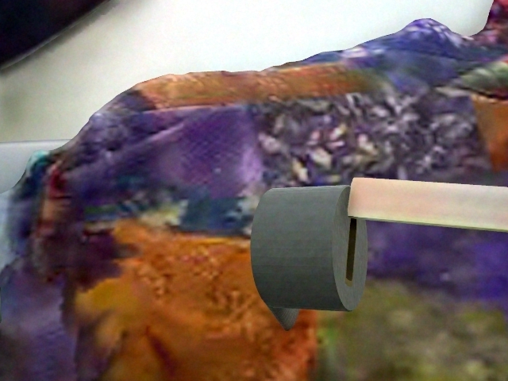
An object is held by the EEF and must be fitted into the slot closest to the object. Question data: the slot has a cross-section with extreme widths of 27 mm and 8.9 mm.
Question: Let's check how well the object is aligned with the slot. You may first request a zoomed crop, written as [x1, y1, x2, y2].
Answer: [258, 80, 508, 330]
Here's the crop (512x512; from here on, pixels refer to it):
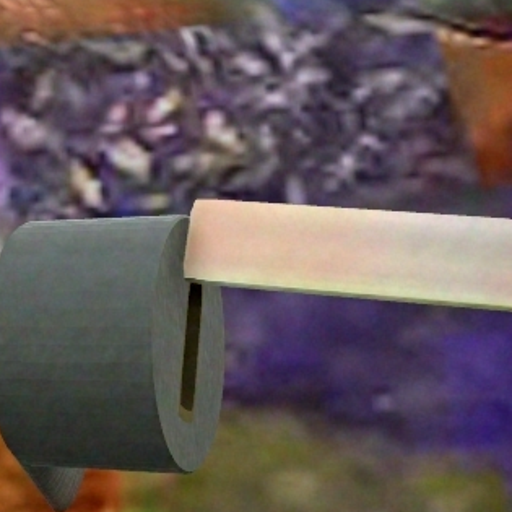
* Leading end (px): [185, 239]
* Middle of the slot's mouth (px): [191, 343]
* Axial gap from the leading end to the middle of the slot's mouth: 1.0 mm
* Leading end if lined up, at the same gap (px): [196, 343]
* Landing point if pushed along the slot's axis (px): [180, 239]
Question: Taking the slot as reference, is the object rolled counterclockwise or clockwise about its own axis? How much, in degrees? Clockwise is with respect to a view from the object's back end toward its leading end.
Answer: Clockwise, 20°
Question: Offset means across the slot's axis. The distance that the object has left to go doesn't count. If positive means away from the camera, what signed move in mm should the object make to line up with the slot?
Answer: +5.7 mm
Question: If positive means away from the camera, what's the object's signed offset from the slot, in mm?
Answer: -5.7 mm
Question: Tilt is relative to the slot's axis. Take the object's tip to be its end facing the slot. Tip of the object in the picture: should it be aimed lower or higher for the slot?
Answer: lower
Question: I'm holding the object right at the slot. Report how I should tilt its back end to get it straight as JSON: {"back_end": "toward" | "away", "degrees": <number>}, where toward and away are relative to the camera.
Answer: {"back_end": "toward", "degrees": 9}
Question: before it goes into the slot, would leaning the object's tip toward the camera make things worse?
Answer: yes
